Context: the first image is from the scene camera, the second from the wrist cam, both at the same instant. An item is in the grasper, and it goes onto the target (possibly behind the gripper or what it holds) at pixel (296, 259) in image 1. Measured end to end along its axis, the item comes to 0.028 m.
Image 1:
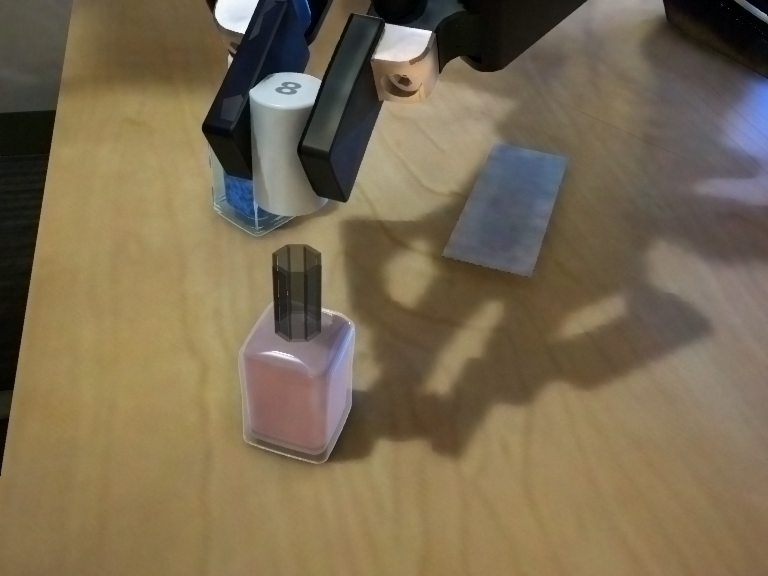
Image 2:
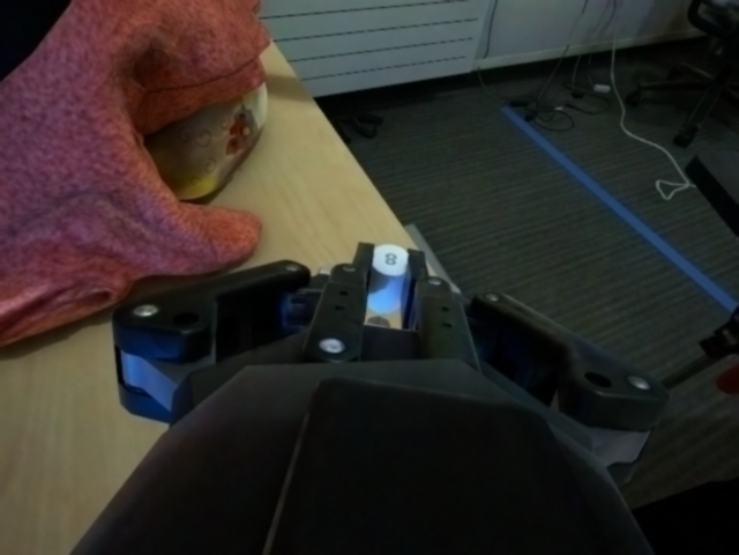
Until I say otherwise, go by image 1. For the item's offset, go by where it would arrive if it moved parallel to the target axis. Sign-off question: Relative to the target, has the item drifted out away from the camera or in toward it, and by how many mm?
In toward the camera, 2.8 mm

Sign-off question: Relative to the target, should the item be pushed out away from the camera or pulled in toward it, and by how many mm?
Out away from the camera, 2.8 mm

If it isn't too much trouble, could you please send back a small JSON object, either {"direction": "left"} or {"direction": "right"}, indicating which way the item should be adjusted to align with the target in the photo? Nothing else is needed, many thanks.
{"direction": "right"}
